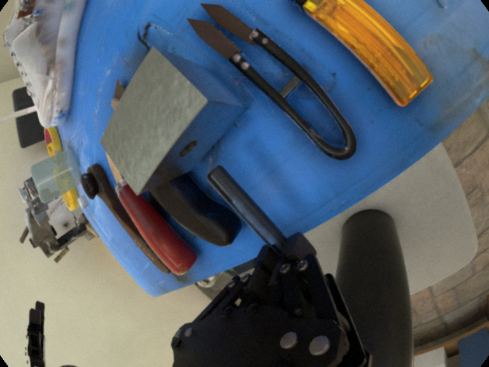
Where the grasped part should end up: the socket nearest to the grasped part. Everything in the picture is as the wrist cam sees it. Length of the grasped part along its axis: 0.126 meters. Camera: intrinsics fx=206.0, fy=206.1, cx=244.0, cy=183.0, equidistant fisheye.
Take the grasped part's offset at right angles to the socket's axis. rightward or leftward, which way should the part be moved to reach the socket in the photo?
leftward
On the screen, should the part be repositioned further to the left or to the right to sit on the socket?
It should be repositioned further to the left.
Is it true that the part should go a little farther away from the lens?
No
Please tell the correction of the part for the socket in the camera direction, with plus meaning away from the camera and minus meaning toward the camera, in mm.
-7.5 mm
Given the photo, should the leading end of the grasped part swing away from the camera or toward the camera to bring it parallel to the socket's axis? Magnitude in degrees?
away, 7°
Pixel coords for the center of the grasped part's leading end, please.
(212,169)
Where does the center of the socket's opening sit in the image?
(188,149)
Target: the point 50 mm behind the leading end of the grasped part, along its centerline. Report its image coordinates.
(275,238)
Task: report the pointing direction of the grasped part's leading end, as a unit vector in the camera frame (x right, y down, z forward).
[-0.66, -0.74, -0.14]
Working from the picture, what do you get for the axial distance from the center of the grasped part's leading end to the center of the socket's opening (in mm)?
14.1 mm
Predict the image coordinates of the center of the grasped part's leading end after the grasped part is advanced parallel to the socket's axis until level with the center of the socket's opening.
(194,149)
